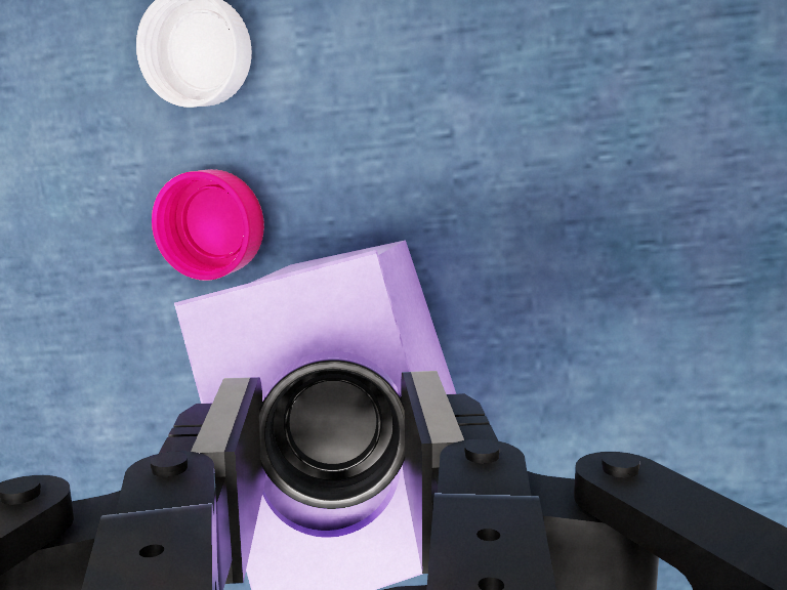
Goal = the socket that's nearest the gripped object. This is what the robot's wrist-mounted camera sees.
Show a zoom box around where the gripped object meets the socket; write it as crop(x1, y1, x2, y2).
crop(110, 190, 510, 590)
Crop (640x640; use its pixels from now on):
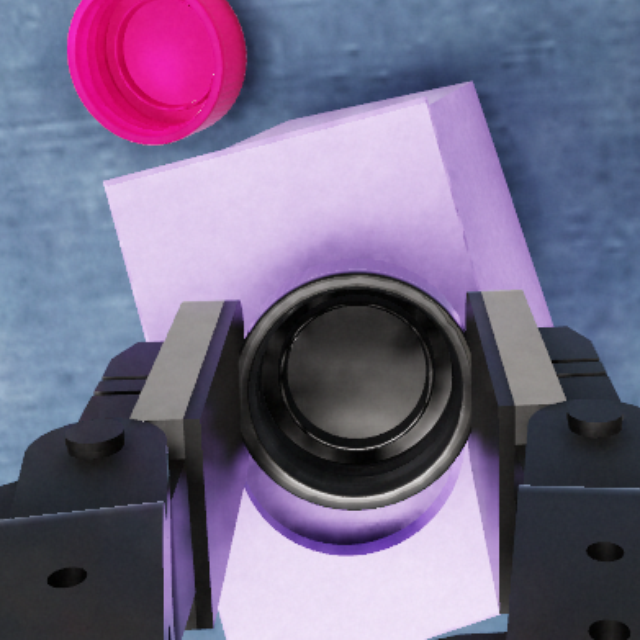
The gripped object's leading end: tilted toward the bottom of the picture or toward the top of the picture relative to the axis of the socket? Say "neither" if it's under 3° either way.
Up
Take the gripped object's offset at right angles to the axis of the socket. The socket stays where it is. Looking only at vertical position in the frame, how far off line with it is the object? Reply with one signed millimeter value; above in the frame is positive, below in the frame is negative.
+9.6 mm
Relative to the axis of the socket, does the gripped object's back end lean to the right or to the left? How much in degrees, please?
3.9° left
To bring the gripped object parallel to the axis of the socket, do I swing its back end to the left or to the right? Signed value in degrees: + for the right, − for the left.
3.9
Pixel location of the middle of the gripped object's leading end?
[357, 368]
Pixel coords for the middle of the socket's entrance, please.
[351, 439]
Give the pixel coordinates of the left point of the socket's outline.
[235, 441]
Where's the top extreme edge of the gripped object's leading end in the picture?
[357, 255]
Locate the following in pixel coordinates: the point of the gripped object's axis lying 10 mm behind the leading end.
[356, 392]
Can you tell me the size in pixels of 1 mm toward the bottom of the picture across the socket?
7.8
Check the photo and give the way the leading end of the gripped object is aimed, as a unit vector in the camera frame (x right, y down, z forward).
[-0.07, -0.12, 0.99]
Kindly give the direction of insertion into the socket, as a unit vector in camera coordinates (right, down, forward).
[-0.14, 0.06, 0.99]
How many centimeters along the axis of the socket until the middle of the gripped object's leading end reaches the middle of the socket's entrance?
Can't tell exactly from nearly end-on: roughly 0.00 to 1.10 cm. A look from the side would help.
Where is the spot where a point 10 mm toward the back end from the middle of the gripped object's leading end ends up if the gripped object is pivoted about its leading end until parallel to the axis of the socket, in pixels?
[362, 376]
